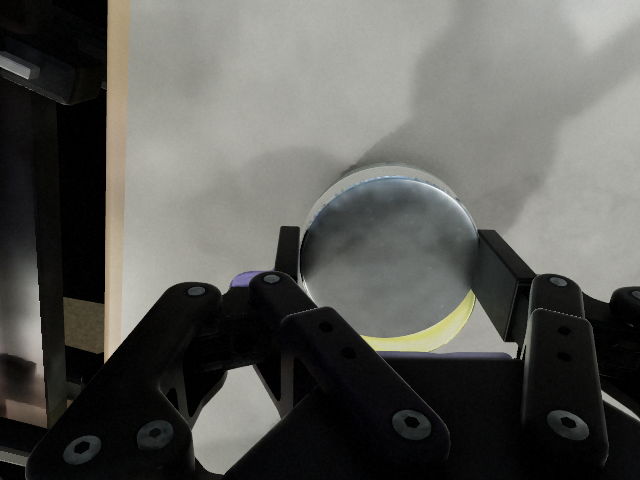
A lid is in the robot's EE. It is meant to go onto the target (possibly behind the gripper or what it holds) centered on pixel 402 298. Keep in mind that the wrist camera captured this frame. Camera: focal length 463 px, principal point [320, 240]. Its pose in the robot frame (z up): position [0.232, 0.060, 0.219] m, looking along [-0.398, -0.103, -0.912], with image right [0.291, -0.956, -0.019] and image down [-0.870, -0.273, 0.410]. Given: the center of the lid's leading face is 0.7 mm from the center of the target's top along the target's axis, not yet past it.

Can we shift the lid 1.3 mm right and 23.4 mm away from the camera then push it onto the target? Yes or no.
Yes. It's already straight, so go ahead.
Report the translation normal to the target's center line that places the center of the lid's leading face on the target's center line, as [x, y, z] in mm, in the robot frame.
[-18.8, -14.1, 0.0]
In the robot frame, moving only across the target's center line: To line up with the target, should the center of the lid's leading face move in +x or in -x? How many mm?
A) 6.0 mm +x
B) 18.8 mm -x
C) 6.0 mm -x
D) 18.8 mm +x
B
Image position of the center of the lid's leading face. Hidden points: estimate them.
[385, 248]
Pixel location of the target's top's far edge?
[417, 357]
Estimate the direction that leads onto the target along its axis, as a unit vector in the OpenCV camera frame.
[0.02, -0.41, 0.91]
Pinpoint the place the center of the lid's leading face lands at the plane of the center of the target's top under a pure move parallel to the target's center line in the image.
[385, 248]
